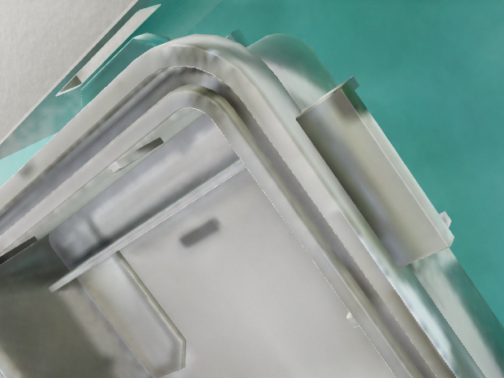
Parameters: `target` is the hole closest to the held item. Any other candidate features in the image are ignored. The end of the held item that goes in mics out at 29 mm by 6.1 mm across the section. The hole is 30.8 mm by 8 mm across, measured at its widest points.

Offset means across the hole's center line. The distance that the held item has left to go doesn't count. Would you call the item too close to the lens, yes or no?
No
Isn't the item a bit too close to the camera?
No
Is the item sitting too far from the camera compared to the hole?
Yes
